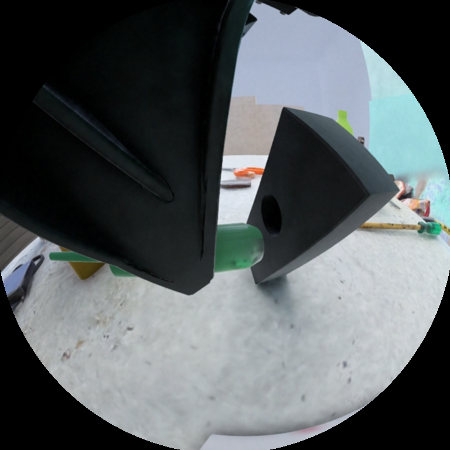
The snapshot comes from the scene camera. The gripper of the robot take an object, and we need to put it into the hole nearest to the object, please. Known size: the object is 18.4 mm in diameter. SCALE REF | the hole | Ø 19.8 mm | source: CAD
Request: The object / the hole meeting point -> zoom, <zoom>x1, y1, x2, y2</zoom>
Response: <zoom>200, 150, 350, 300</zoom>
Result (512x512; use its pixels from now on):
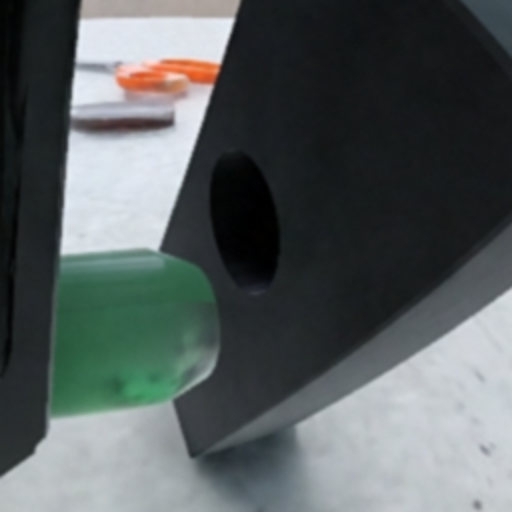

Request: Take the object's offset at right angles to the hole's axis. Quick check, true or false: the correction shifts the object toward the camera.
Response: False

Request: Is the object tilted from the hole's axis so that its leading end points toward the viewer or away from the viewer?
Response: away

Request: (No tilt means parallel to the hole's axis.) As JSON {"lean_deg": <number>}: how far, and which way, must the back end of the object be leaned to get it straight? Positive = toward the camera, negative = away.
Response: {"lean_deg": -4}

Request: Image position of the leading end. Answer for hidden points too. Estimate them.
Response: x=207, y=319

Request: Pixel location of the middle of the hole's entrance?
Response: x=240, y=222

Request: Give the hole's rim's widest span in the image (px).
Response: 148

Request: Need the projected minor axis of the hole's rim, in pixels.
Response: 66

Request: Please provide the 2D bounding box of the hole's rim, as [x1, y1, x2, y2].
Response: [209, 148, 279, 294]

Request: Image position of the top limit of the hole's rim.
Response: x=224, y=151

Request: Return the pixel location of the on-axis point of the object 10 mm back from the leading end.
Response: x=129, y=329

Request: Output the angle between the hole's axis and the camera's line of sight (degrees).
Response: 63

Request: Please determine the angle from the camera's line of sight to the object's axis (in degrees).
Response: 64

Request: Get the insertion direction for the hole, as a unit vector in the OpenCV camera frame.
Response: [0.97, -0.18, 0.17]

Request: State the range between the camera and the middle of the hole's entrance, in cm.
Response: 7.4 cm

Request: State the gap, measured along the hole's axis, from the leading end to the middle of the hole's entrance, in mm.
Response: 9.5

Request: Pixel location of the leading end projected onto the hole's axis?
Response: x=176, y=234

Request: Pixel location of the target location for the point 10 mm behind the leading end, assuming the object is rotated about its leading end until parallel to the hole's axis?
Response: x=128, y=337

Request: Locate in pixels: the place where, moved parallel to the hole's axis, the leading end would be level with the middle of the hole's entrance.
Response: x=274, y=303
